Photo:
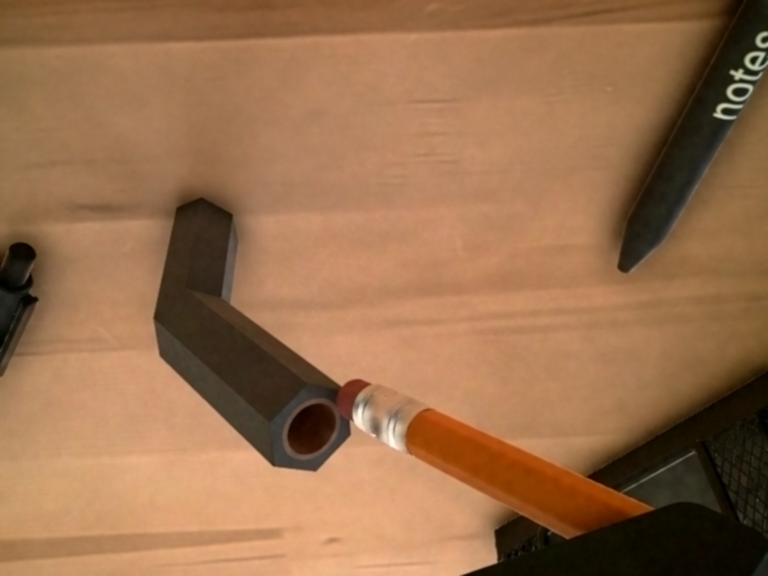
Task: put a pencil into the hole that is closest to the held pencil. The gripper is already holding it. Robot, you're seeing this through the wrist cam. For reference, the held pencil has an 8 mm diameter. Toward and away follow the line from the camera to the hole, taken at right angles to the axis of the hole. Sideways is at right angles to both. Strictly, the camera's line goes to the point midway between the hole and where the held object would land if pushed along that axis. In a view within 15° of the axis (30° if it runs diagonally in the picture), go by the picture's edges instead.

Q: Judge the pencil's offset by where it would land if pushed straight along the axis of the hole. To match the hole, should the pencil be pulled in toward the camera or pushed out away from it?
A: Pulled in
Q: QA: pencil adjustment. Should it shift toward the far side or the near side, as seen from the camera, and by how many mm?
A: Near side, 1.0 mm
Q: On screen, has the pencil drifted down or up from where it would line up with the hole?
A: Up
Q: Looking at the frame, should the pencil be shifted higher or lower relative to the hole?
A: Lower
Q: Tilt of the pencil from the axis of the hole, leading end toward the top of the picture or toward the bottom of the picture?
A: down
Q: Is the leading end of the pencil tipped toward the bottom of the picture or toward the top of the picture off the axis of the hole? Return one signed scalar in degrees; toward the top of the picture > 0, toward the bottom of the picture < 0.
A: -7
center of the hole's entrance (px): [312, 429]
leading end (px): [351, 397]
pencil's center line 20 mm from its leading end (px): [432, 436]
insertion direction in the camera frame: [-0.57, -0.31, 0.76]
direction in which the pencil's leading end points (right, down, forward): [-0.62, -0.20, 0.76]
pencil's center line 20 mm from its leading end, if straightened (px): [425, 452]
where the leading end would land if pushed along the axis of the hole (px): [346, 393]
